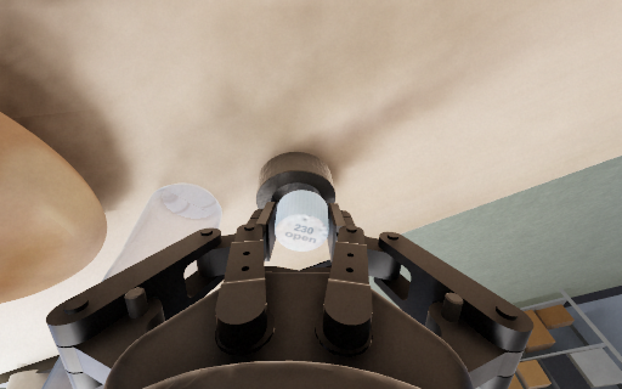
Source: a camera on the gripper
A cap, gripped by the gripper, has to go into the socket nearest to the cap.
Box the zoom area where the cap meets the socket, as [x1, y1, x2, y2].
[230, 160, 360, 290]
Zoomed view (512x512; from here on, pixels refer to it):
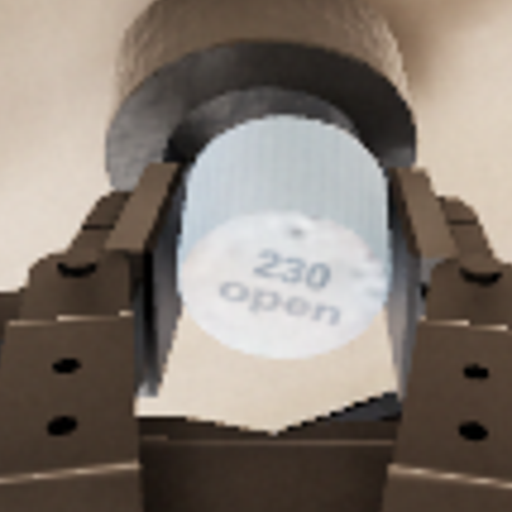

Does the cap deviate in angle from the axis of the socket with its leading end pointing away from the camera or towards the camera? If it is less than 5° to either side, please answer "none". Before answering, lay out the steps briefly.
Leading end at (287, 195)
20 mm back along its center line: (283, 278)
If it were straight, that would be at (296, 289)
The difference has a component of 10.6 px towards the camera
At about 3.96 px/mm, that's 10.6 / 3.96 = 2.7 mm
Its tail end leans asin(2.7 / 20) = 8° that way, so its leading end points away from the camera
Final answer: away
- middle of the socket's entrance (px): (263, 163)
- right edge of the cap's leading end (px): (387, 192)
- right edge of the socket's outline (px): (362, 155)
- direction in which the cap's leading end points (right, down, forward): [0.00, -0.59, 0.81]
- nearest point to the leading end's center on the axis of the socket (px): (267, 212)
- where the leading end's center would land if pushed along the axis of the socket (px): (282, 146)
